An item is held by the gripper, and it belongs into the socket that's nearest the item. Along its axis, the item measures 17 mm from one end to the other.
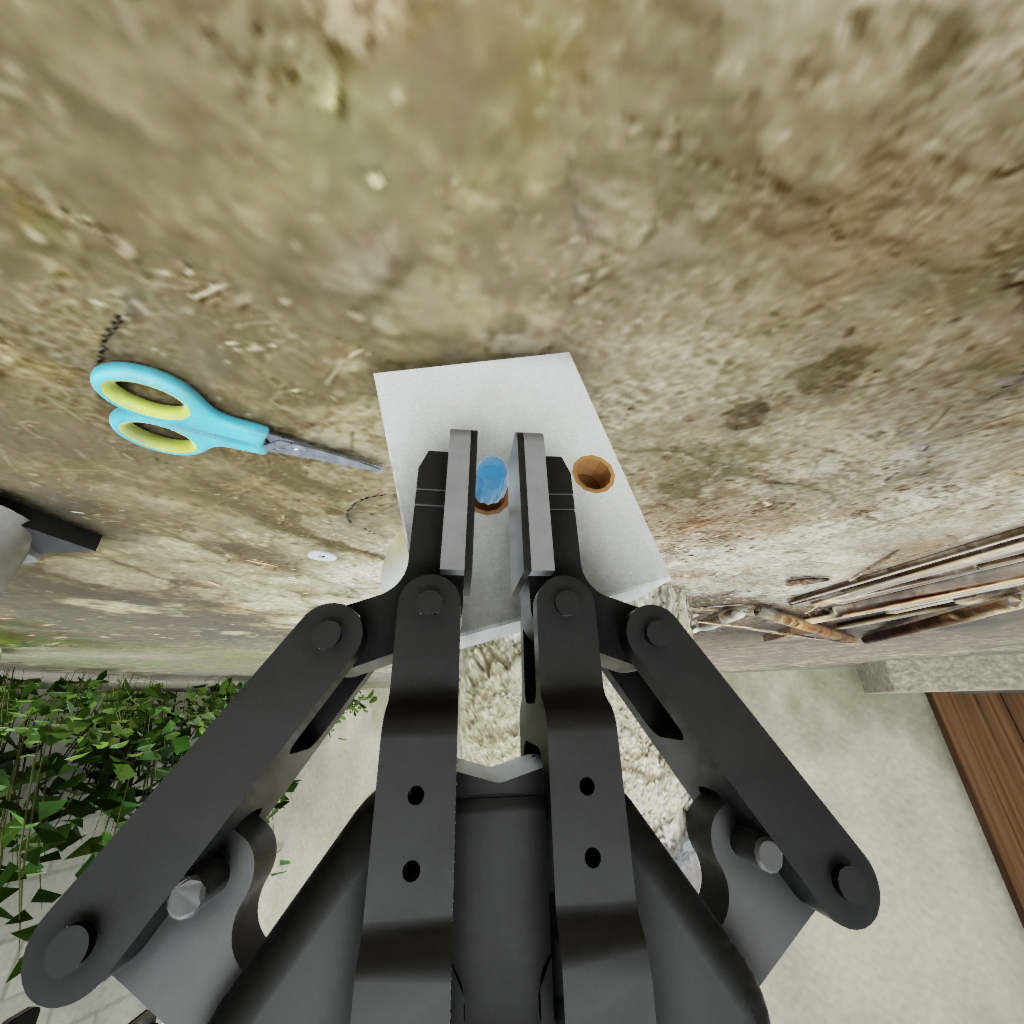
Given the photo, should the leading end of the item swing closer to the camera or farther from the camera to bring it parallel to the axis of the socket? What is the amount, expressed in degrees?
closer, 10 degrees

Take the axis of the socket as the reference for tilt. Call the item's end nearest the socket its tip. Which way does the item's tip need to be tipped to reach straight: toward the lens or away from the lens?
Toward the lens, by 10°.

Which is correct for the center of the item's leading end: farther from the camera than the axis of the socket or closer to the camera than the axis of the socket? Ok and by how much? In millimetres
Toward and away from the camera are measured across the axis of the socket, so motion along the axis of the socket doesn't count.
farther, 0.6 mm

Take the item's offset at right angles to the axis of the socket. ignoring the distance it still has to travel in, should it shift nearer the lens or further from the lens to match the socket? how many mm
nearer the lens, 0.6 mm
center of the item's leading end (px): (488, 487)
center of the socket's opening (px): (487, 493)
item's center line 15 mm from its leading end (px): (492, 470)
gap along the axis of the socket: 2.9 mm
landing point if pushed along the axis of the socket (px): (487, 492)
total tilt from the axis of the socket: 10 degrees
